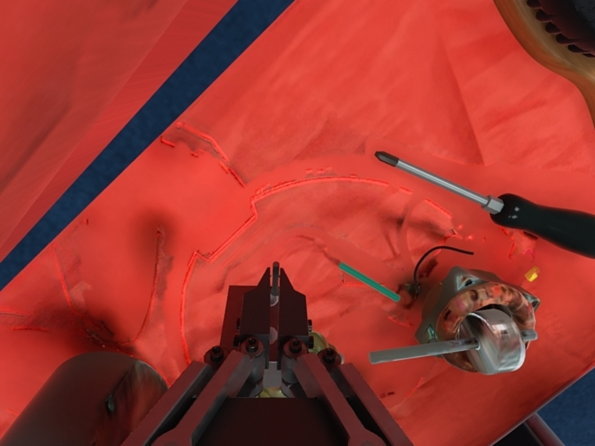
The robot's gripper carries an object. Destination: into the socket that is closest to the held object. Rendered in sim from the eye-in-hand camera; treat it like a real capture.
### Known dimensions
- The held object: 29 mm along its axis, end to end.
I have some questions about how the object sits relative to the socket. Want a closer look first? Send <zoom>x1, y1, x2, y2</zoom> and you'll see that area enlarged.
<zoom>210, 240, 310, 340</zoom>
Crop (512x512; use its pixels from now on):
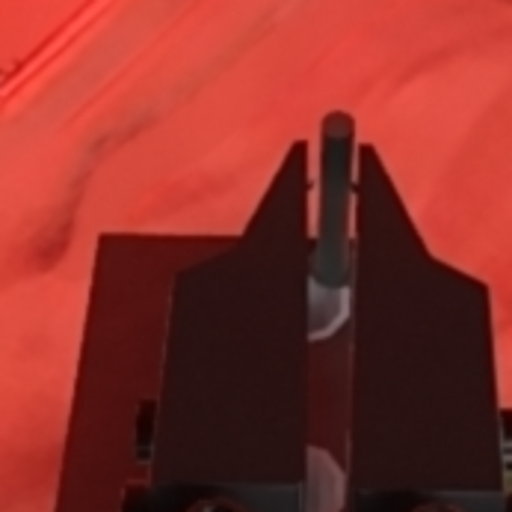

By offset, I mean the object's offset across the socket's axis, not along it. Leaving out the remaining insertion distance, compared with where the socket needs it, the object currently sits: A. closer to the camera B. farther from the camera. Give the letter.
B

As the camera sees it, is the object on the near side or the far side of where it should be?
the far side
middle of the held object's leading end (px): (331, 276)
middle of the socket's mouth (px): (302, 301)
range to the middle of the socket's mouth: 21.1 cm
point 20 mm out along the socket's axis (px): (302, 199)
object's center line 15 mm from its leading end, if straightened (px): (333, 200)
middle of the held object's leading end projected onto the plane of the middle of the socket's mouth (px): (331, 287)
